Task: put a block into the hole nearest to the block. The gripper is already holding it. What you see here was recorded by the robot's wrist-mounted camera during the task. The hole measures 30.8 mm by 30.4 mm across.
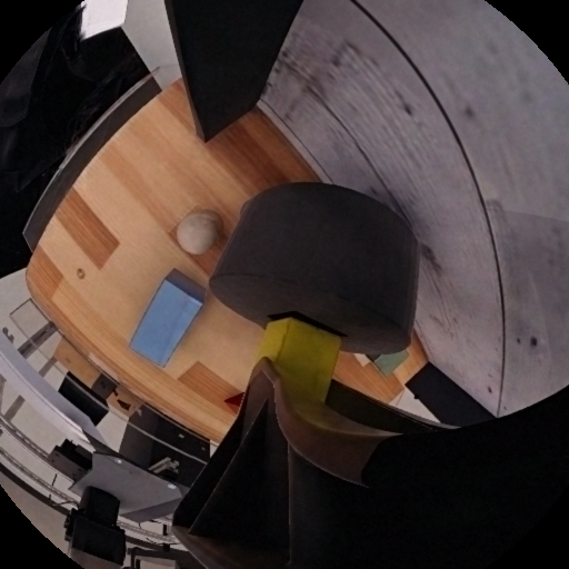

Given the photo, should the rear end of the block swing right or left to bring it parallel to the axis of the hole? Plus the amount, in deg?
1° left

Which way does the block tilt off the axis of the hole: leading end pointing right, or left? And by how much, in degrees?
1° left

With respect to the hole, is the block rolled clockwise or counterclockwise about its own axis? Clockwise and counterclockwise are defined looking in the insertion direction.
counterclockwise

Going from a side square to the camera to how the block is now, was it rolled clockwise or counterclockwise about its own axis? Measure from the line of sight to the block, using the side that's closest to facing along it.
clockwise

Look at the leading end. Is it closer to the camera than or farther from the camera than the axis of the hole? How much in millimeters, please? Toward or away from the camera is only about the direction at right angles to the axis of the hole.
Unclear from this view: probably between 3 mm farther and 14 mm farther. A closer look or another angle would help.
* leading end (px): (303, 329)
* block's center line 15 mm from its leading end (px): (294, 358)
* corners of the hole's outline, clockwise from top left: (265, 315), (295, 310), (349, 336), (312, 336)
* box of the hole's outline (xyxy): [265, 310, 349, 336]
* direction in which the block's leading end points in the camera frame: [0.30, -0.89, 0.35]

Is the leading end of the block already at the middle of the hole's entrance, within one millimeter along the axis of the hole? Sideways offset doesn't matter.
yes
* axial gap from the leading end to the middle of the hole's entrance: 1 mm
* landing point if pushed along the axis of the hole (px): (304, 327)
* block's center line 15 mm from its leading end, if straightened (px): (294, 357)
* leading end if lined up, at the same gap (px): (305, 327)
